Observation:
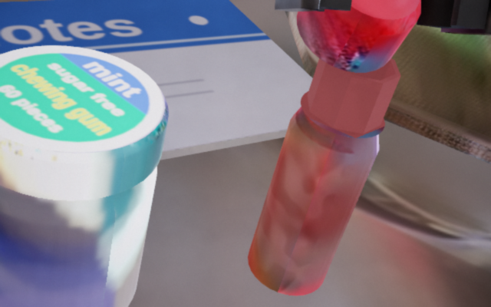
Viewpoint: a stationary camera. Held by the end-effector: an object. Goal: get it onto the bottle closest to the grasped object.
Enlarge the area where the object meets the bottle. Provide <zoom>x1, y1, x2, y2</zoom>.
<zoom>230, 0, 430, 200</zoom>
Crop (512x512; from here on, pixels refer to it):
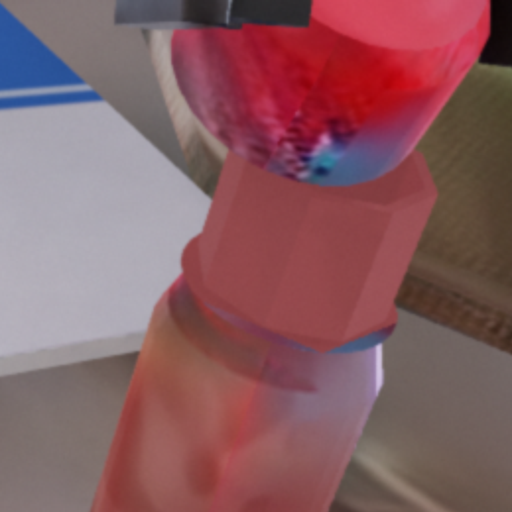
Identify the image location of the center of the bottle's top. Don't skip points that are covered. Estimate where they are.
(337, 155)
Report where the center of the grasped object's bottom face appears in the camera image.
(296, 80)
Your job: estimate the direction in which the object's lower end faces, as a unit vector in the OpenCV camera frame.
[-0.25, 0.50, 0.83]
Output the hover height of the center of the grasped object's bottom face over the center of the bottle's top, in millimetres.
8.5 mm
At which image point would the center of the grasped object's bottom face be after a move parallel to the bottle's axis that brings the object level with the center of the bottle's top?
(273, 148)
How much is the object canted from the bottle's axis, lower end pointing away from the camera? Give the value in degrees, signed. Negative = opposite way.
20.0
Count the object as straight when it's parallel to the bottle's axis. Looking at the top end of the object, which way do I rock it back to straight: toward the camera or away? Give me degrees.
Away from the camera, 20.0°
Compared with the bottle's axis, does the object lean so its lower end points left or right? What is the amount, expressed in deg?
left, 8.9 degrees
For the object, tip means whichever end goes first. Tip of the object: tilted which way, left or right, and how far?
8.9° to the left
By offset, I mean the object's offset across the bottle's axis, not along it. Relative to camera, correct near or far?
Far
